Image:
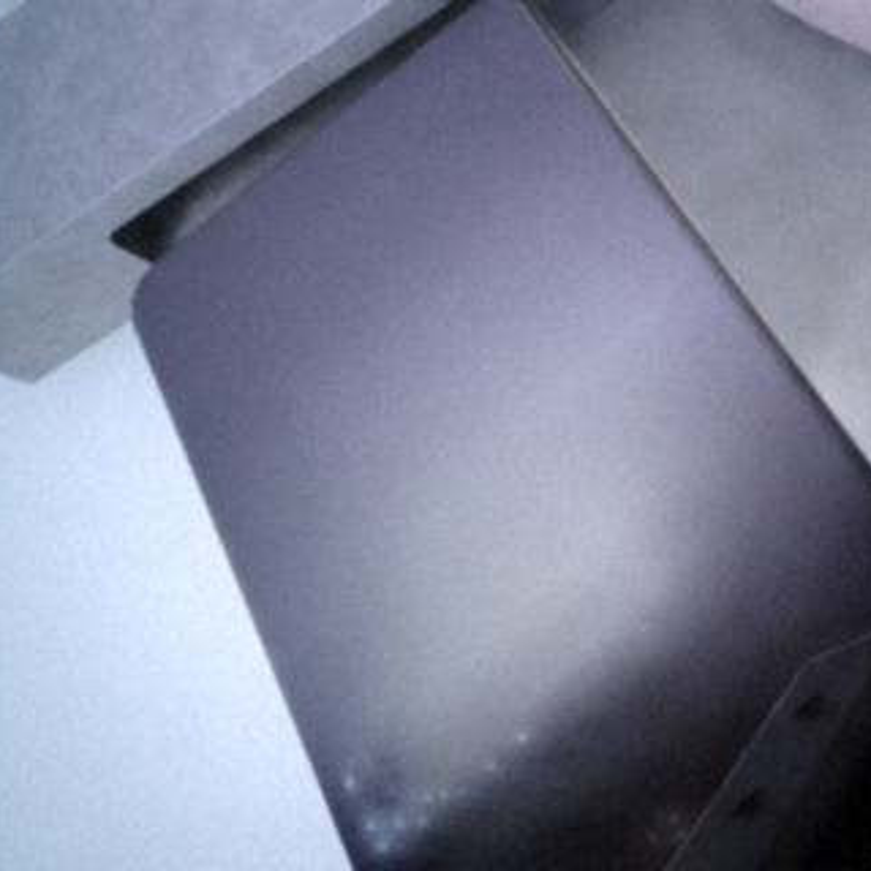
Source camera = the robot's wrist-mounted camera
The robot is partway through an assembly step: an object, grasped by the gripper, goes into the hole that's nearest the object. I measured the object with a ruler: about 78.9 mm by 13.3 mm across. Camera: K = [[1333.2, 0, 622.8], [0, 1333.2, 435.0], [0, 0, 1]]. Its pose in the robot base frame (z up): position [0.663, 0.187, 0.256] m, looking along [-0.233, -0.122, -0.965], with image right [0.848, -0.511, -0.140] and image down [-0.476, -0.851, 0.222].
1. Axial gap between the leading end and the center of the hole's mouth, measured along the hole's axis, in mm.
8.5 mm
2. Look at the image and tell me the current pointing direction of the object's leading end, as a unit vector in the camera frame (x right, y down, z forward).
[-0.46, -0.74, 0.49]
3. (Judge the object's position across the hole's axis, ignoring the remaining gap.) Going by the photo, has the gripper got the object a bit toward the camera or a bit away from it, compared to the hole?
A bit toward the camera, 4.1 mm.
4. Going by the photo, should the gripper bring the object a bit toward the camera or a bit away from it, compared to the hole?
A bit away from the camera, 4.1 mm.
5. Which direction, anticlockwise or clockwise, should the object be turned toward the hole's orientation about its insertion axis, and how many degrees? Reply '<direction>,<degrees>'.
anticlockwise,1.8
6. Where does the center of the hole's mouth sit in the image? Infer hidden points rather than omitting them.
(320, 129)
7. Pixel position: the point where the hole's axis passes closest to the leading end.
(335, 169)
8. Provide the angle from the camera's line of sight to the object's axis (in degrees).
44.6°
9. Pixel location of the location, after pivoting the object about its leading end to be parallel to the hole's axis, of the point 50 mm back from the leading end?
(426, 421)
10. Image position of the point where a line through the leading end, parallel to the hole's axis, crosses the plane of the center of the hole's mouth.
(313, 113)
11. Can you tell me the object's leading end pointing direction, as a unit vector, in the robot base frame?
[-0.15, 0.81, -0.57]
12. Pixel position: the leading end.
(328, 154)
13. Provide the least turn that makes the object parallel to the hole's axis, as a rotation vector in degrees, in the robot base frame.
[4, -4, -7]
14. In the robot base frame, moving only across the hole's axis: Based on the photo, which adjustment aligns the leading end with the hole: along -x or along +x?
-x
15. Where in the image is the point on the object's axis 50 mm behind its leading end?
(456, 384)
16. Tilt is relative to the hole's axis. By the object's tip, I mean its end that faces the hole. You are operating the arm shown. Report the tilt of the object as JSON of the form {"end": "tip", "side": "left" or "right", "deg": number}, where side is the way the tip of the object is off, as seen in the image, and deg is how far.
{"end": "tip", "side": "left", "deg": 6.4}
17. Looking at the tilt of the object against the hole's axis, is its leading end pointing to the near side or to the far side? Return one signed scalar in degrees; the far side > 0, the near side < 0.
7.3
